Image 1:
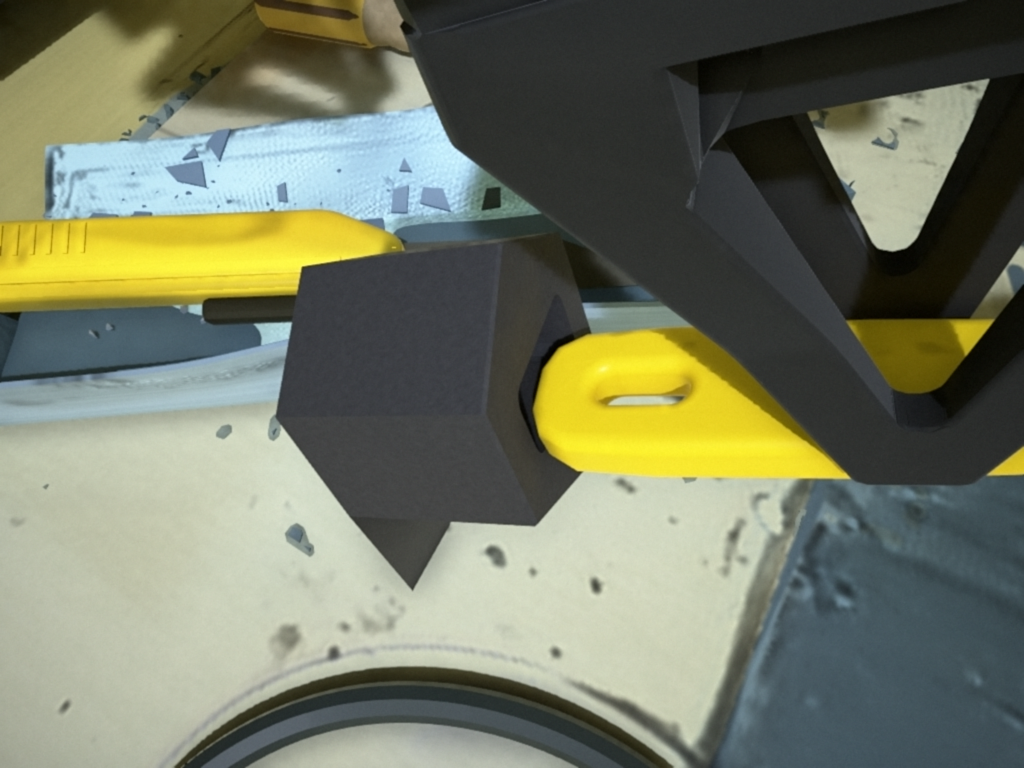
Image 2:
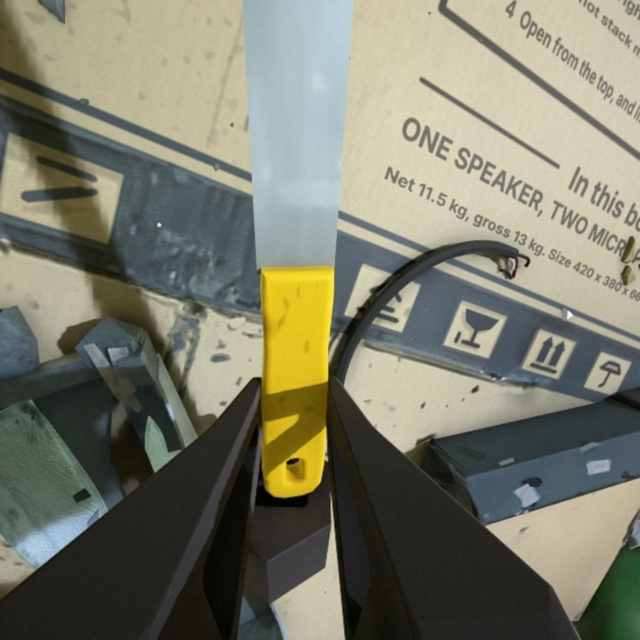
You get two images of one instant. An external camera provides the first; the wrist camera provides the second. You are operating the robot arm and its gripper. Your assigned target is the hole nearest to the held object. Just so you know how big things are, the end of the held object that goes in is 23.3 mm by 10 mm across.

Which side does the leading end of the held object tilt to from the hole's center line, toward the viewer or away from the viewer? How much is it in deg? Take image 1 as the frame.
0°

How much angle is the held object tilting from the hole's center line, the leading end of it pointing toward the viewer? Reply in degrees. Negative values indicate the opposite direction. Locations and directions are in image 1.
0

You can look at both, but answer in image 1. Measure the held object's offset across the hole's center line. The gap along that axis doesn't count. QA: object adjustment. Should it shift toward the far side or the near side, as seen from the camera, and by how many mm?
Far side, 4.6 mm

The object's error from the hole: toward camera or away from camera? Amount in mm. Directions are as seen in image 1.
Toward camera, 4.6 mm.

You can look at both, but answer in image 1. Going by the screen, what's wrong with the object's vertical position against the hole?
It's low

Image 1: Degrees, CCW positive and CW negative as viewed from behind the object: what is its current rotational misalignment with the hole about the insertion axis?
11°

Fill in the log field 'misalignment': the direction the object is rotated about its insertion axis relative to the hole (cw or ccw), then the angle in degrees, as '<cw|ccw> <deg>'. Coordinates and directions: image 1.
ccw 11
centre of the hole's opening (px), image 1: (550, 370)
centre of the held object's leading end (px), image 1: (543, 401)
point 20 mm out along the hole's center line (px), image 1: (663, 366)
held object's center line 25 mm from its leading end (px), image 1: (693, 399)
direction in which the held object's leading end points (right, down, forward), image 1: [-0.91, 0.02, 0.41]
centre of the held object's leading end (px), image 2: (292, 487)
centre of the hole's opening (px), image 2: (275, 488)
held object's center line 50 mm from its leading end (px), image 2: (294, 402)
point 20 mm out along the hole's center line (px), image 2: (274, 459)
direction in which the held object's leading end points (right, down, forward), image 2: [-0.06, 0.85, 0.52]
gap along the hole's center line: 0.4 mm
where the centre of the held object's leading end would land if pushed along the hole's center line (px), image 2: (292, 487)
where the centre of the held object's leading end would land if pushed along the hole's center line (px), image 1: (541, 401)

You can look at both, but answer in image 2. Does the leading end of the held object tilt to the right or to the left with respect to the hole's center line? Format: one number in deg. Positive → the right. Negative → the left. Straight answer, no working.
0

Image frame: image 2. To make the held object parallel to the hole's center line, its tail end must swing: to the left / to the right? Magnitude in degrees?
0°

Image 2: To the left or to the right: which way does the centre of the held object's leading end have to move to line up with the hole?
left
